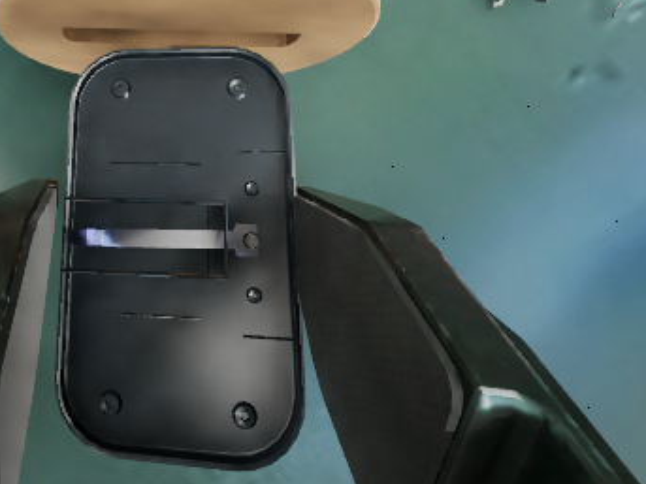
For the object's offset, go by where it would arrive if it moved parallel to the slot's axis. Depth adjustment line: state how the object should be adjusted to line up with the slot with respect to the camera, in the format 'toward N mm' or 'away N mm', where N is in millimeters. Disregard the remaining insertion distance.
toward 2 mm
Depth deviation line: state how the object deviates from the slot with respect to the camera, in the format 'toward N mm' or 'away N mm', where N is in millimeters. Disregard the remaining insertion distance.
away 2 mm
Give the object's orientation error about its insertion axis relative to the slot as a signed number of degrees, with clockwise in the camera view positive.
-10°
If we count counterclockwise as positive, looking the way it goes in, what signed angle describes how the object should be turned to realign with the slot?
-10°
